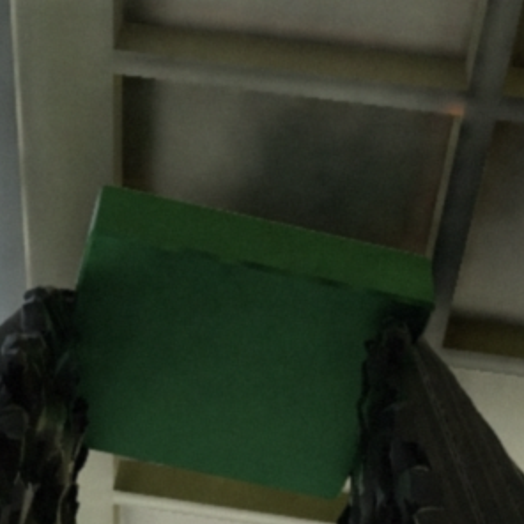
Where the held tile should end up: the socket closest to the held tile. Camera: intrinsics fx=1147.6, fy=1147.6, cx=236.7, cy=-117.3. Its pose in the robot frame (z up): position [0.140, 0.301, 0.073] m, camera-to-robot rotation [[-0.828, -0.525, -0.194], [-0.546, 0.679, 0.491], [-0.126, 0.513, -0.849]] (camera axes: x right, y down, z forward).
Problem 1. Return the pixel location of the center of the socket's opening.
(272, 217)

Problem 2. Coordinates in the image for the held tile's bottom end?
(229, 326)

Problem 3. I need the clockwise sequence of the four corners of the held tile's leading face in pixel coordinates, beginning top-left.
(102, 180), (433, 255), (337, 450), (48, 388)

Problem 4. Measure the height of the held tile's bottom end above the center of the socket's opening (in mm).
7

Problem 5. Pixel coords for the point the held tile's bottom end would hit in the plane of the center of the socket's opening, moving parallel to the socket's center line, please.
(239, 257)

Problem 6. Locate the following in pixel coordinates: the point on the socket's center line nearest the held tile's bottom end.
(263, 285)

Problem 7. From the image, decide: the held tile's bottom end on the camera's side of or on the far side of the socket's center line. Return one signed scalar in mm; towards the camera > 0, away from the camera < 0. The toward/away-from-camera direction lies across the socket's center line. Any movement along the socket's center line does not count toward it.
-6

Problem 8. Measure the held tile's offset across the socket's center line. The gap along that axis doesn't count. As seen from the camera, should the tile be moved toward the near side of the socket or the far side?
near

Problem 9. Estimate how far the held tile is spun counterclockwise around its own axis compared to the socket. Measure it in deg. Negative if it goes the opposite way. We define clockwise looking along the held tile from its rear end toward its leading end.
-11

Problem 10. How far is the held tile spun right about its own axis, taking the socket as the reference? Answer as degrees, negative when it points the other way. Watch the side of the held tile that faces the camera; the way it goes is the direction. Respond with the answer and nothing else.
+11

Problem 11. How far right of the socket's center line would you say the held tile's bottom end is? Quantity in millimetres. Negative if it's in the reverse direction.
-2

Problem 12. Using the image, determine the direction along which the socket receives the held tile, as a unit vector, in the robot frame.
[0.00, 0.00, -1.00]

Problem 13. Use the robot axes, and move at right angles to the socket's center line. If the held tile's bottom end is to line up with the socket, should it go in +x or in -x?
+x

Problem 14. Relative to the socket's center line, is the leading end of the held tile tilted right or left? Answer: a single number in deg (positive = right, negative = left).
-3

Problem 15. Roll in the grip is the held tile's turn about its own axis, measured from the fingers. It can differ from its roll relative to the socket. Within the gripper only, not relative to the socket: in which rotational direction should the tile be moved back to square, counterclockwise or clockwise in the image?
Counterclockwise

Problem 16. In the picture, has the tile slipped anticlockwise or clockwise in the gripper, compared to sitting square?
clockwise

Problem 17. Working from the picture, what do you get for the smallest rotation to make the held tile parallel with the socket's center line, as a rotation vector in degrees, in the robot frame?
[-2, 3, 0]

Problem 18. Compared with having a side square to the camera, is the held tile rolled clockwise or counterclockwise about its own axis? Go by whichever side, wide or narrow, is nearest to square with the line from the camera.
Clockwise

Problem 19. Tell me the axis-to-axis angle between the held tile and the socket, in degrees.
3
